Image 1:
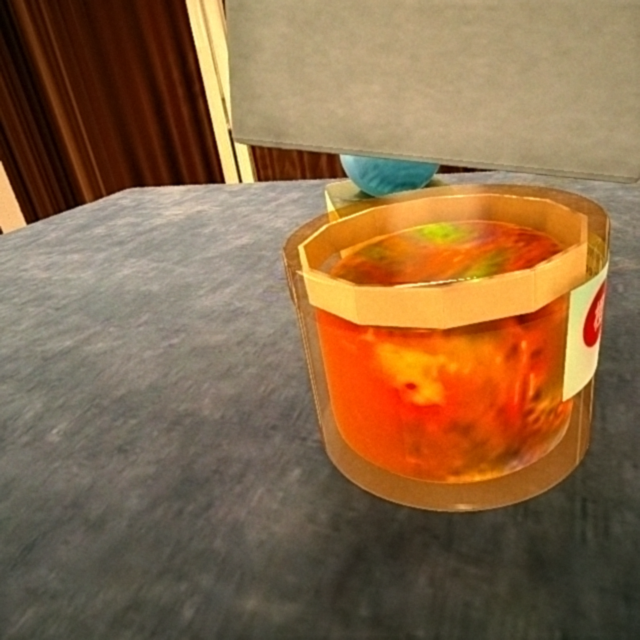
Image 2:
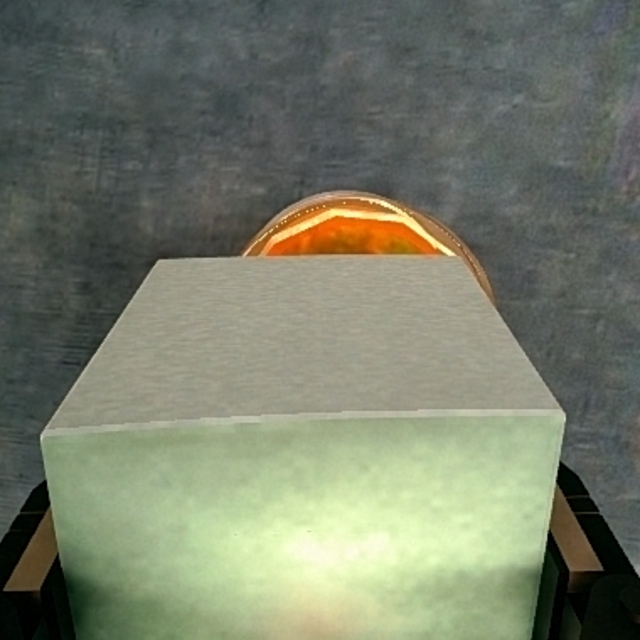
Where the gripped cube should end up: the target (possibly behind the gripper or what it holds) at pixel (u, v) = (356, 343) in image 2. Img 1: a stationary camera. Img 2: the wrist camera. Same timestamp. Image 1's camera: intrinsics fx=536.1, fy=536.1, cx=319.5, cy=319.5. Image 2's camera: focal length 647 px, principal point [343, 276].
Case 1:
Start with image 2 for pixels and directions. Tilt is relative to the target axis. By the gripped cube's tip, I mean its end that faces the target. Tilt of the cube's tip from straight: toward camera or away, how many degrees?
Toward, 11°
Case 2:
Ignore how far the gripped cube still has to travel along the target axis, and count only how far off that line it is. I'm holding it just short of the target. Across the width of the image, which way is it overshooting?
To the left.
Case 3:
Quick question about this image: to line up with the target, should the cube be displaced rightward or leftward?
It should be displaced rightward.
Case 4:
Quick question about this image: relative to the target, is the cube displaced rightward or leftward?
It's displaced leftward.
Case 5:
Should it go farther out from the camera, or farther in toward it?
Farther in toward the camera, 2.6 mm.
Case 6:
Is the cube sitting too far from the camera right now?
Yes
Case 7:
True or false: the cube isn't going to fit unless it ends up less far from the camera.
True
